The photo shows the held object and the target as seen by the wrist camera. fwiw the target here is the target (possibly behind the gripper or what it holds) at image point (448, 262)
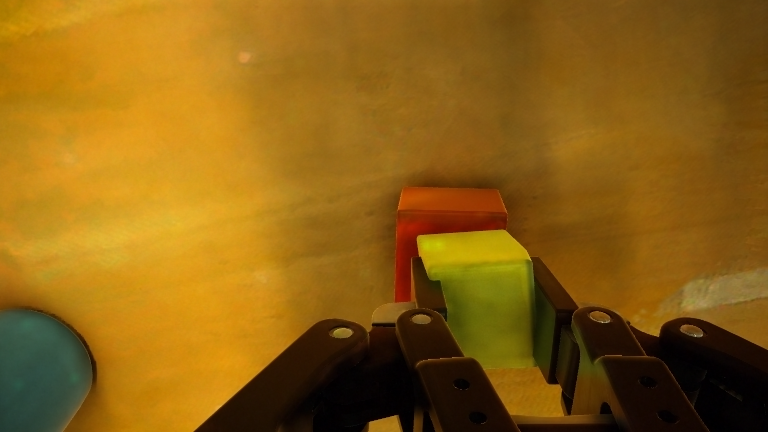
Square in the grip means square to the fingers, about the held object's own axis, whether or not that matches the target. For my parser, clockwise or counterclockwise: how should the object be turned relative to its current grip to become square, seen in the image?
clockwise
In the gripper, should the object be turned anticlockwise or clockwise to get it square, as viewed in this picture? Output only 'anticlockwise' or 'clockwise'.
clockwise
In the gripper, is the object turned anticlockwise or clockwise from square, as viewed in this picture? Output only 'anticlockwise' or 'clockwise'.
anticlockwise
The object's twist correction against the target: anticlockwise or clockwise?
The twist correction is clockwise.
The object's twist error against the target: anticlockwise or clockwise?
The twist error is anticlockwise.
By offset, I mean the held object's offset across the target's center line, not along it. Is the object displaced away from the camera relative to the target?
Yes
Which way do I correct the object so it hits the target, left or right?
left
